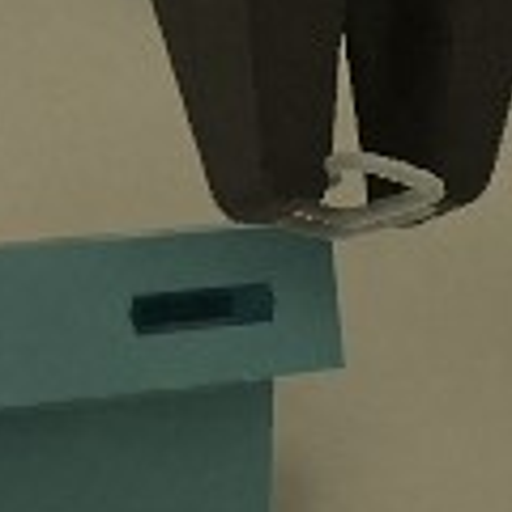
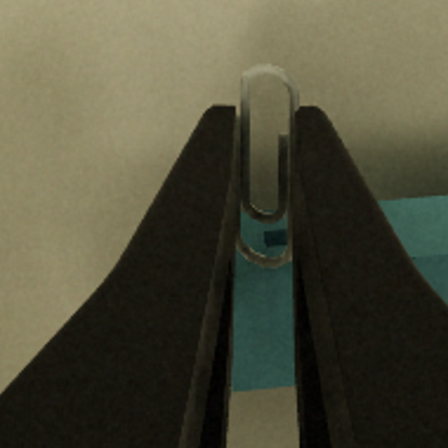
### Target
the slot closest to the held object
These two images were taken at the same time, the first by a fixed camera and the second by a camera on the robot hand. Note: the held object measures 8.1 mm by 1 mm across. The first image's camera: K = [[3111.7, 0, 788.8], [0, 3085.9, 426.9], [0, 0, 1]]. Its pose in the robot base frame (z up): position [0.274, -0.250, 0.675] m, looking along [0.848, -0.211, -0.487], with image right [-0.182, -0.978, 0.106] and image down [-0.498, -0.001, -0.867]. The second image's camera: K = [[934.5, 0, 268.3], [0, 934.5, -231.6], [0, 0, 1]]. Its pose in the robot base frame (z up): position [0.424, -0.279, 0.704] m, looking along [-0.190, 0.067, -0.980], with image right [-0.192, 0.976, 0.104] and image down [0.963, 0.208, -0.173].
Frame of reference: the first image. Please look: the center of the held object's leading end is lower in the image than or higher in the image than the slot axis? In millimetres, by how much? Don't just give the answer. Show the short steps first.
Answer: Leading end at (279, 219), slot at (203, 308)
Gap along the axis ≈ 1.2 mm
Pushed straight in, it lands at (274, 219)
Its miss has a component of 89.0 px toward the top of the picture
Scale that way ≈ 15.15 px/mm
Offset = 89.0 / 15.15 = 5.9 mm
Final answer: 5.9 mm higher
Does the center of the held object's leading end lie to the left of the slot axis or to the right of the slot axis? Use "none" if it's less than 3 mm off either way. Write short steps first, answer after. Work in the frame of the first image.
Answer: Leading end at (279, 219), slot at (203, 308)
Gap along the axis ≈ 1.2 mm
Pushed straight in, it lands at (274, 219)
Its miss has a component of 72.9 px right
Scale that way ≈ 14.98 px/mm
Offset = 72.9 / 14.98 = 4.9 mm
Final answer: Right
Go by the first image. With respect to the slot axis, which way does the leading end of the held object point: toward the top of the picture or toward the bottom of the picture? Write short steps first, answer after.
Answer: Leading end at (279, 219)
20 mm back along its center line: (368, 190)
If it were straight, that would be at (370, 219)
The difference has a component of 29.1 px toward the top of the picture
At about 16.68 px/mm, that's 29.1 / 16.68 = 1.7 mm
Its tail end leans asin(1.7 / 20) = 5° that way, so its leading end points toward the bottom of the picture
Final answer: Down
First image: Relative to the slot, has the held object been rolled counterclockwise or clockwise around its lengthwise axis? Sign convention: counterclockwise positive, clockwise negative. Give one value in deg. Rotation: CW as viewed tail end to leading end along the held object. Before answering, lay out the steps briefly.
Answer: Across its leading end, its midline runs from (277, 226) to (282, 212)
Matched to the slot, that would run from (280, 227) to (278, 211)
So it's rolled about 24° clockwise
Final answer: -24
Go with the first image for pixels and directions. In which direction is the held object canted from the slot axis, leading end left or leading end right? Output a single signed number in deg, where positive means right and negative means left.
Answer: 0
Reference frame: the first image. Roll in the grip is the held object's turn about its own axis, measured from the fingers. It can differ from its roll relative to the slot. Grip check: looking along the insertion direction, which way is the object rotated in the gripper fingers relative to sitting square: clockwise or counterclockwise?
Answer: Clockwise
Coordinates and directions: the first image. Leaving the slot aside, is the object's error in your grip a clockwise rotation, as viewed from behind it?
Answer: Yes
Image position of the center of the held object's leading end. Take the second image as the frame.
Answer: (263, 265)
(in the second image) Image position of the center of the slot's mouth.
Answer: (301, 235)
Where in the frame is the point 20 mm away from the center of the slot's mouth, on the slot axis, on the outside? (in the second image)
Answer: (302, 98)
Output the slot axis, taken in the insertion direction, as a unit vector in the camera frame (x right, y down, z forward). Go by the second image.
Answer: [0.00, 0.96, 0.27]
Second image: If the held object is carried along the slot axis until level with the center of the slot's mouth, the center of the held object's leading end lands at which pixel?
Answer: (263, 273)
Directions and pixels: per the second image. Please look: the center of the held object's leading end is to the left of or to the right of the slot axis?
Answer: Left
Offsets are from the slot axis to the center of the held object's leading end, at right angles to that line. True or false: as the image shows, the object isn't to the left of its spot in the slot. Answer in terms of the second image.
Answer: False
